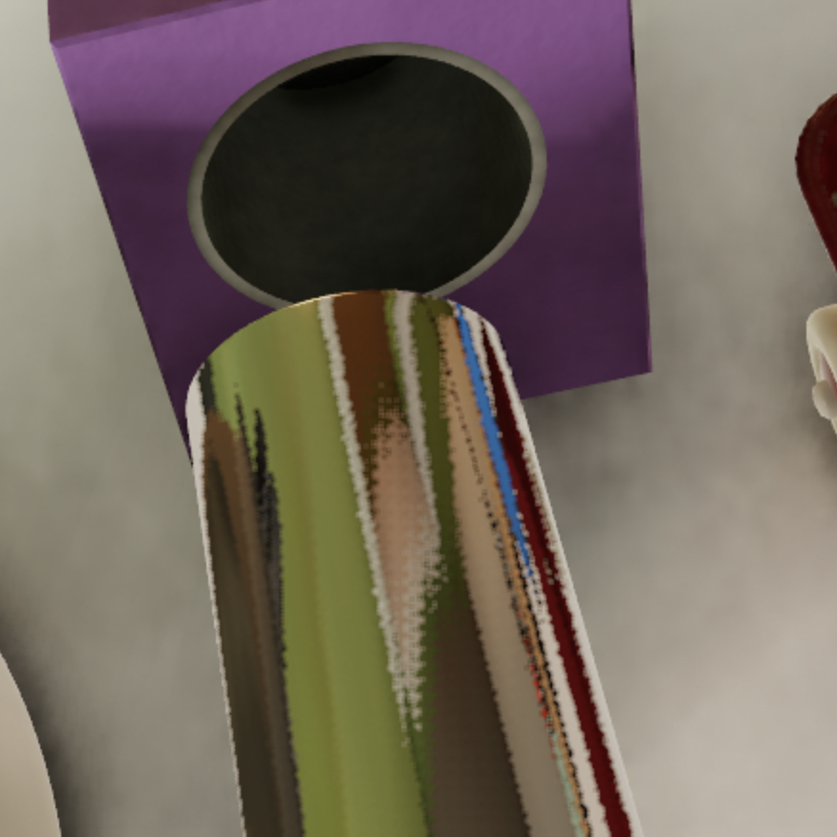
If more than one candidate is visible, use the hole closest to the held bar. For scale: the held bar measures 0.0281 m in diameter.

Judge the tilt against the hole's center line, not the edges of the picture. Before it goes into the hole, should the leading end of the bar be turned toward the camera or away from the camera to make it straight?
away
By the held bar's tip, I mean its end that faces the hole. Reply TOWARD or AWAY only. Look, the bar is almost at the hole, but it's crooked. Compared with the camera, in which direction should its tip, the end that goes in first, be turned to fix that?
AWAY
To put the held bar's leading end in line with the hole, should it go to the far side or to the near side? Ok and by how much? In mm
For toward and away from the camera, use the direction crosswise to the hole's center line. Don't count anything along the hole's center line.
Near side, 0.2 mm
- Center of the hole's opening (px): [367, 189]
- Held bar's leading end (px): [346, 388]
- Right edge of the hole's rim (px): [531, 151]
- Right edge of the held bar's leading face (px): [507, 354]
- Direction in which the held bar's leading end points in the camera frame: [-0.11, -0.76, 0.64]
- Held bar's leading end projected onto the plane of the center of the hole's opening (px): [307, 204]
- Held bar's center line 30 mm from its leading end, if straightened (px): [409, 685]
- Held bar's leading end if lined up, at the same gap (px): [413, 372]
